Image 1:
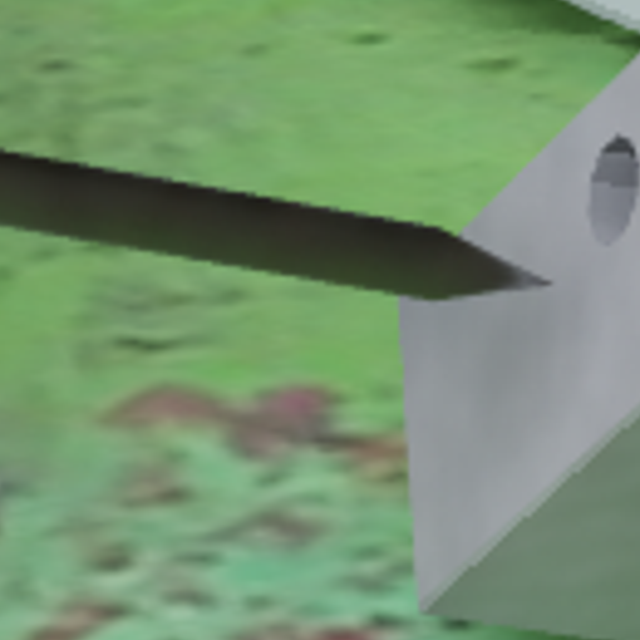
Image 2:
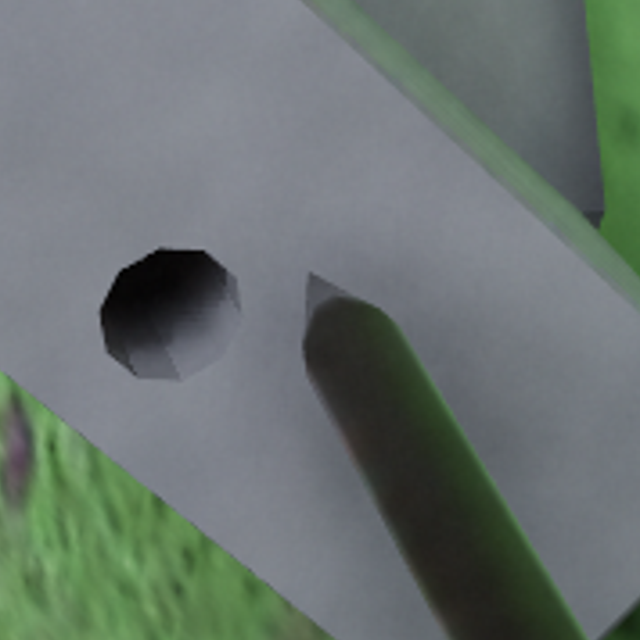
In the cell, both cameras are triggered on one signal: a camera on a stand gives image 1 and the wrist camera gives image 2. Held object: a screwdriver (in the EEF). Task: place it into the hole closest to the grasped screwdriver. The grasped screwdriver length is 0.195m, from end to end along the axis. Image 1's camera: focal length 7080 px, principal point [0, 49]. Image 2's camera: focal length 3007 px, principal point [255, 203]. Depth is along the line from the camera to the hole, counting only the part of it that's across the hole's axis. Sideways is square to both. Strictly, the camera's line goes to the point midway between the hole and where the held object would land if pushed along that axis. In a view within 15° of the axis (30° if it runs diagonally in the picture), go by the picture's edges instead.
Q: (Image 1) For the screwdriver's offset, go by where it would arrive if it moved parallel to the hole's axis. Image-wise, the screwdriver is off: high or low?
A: Low

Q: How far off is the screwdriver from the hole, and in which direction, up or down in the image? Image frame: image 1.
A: 8 mm down

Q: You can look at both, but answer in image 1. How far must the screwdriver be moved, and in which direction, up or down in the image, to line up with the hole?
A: 8 mm up

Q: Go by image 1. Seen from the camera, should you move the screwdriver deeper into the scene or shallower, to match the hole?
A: Deeper

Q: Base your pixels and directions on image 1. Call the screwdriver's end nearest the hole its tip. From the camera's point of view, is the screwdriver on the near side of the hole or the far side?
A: The near side.

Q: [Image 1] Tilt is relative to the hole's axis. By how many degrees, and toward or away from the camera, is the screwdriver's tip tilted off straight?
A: 6 degrees, toward the camera.

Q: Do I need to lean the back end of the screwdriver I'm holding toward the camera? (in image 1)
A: Yes.

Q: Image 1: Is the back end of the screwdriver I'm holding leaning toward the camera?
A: No.
